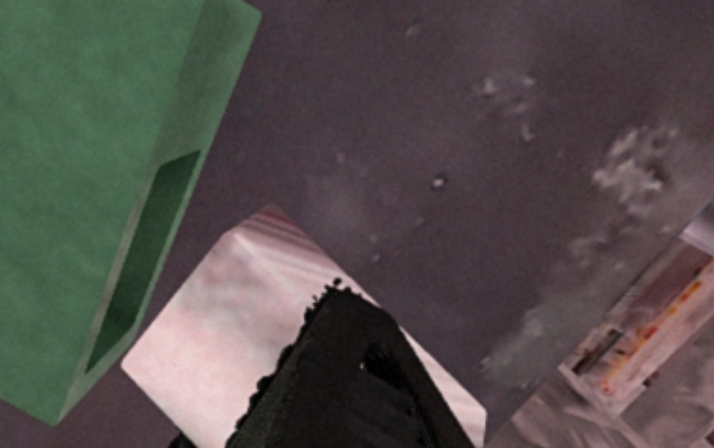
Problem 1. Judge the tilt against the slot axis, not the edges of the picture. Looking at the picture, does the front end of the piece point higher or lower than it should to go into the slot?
higher
